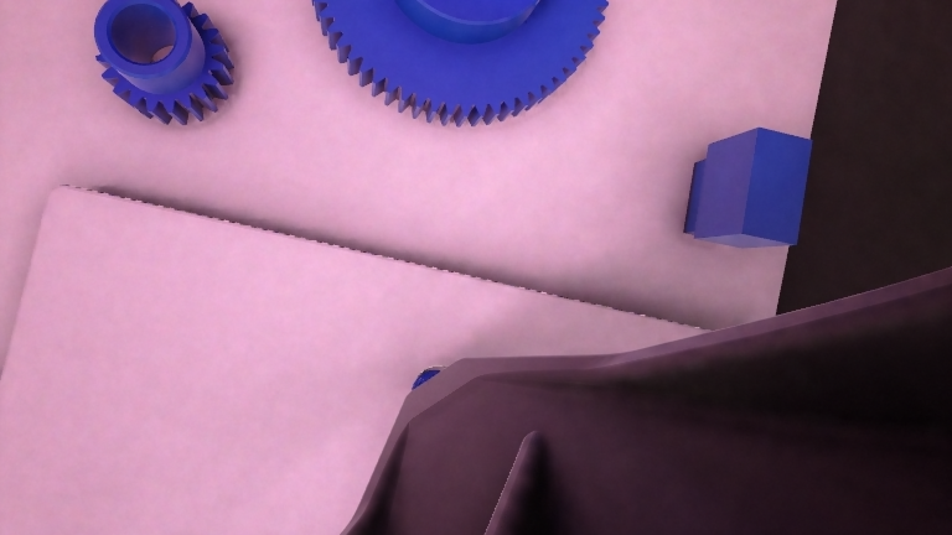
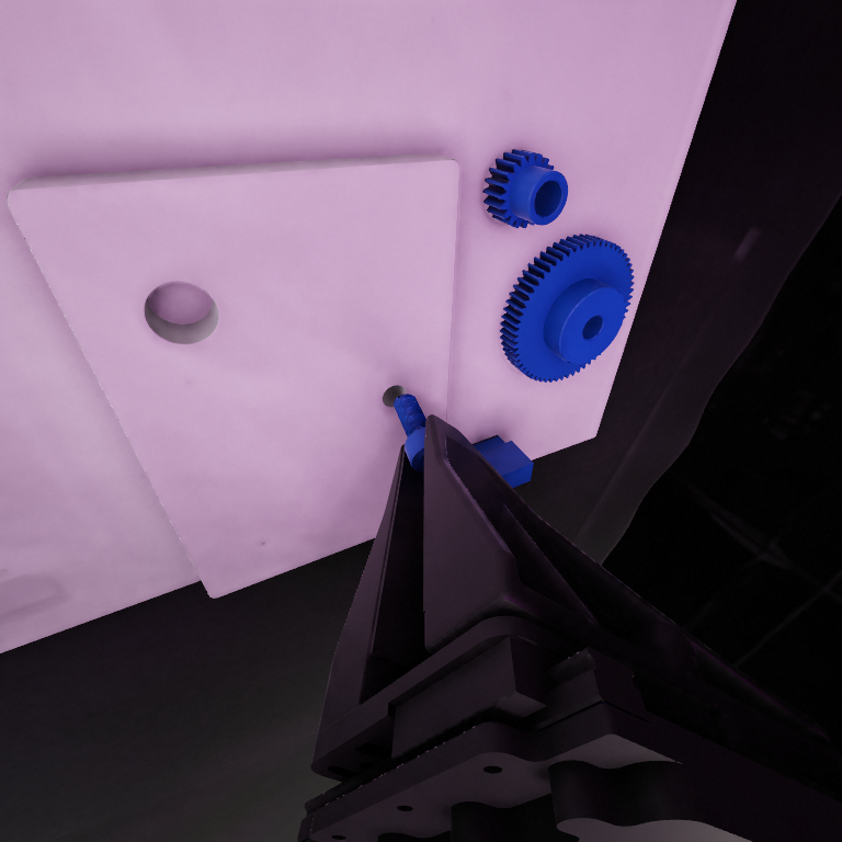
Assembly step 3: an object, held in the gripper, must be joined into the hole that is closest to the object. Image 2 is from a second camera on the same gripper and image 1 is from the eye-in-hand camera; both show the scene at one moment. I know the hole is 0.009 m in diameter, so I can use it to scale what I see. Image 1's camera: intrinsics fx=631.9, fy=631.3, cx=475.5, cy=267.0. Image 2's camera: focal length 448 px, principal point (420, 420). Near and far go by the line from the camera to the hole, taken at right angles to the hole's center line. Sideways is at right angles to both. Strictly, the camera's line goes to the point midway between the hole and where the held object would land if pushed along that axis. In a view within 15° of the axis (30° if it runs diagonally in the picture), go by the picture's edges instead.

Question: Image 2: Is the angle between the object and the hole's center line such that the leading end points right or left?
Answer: Right
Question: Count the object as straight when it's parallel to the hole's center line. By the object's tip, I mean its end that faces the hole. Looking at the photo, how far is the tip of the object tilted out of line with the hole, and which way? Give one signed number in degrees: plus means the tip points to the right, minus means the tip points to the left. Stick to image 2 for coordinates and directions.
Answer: 9°
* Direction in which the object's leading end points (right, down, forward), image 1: [-0.24, -0.14, 0.96]
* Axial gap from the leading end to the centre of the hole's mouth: 7 mm
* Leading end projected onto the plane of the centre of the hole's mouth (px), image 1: (428, 383)
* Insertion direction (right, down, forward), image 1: [-0.19, 0.01, 0.98]
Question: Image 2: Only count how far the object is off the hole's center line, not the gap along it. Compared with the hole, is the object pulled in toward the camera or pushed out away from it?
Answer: Pulled in
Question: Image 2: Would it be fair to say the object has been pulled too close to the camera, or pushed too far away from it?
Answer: pulled
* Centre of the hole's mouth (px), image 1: (437, 389)
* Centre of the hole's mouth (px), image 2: (394, 396)
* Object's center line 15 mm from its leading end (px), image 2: (418, 430)
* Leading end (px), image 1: (433, 390)
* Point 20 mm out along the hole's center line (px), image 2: (418, 427)
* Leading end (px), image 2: (404, 402)
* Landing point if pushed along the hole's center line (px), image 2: (396, 391)
